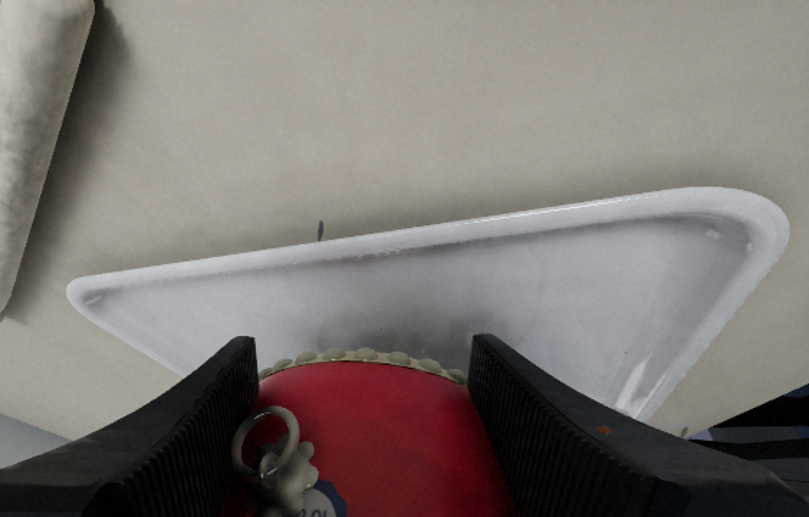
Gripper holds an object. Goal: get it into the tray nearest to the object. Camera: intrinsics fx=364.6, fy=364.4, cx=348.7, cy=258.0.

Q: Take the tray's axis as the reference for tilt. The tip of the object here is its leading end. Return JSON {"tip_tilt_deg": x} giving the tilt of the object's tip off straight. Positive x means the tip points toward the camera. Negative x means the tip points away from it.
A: {"tip_tilt_deg": -9}
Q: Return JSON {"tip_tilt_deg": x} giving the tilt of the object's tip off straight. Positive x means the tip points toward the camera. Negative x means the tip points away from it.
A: {"tip_tilt_deg": -9}
